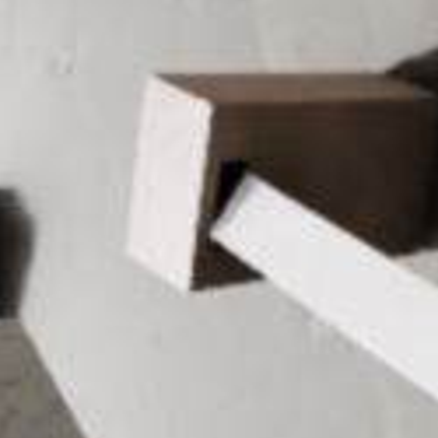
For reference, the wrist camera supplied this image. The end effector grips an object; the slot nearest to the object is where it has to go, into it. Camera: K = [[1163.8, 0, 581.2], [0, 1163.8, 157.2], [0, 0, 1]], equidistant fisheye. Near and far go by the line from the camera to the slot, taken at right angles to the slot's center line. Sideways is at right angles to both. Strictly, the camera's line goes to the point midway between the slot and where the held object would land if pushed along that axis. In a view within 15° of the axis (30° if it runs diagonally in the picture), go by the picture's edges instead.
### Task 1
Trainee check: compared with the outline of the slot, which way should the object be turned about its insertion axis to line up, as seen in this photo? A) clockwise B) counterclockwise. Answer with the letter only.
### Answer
B
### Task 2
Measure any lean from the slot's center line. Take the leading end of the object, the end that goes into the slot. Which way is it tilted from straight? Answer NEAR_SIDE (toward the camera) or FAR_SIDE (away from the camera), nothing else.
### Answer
FAR_SIDE
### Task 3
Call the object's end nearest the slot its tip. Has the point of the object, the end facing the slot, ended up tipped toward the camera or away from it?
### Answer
Away from it
